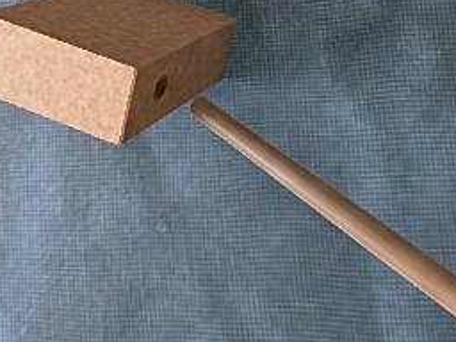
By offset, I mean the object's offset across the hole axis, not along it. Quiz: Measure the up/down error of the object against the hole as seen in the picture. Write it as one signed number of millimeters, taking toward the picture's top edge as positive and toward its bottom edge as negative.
-0.6 mm

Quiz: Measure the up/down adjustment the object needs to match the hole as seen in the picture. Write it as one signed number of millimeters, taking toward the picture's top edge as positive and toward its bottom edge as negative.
+0.6 mm

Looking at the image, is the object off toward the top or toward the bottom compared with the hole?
It's off toward the bottom of the image.

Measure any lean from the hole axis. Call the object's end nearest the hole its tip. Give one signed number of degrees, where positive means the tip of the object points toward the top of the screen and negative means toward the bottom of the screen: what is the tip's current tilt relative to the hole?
14

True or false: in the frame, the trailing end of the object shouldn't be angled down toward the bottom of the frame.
True

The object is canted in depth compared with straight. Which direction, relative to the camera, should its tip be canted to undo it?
Toward the camera

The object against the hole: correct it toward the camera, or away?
toward the camera

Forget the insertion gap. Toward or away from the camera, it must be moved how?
Toward the camera

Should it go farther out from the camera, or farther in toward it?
Farther in toward the camera, 8.6 mm.
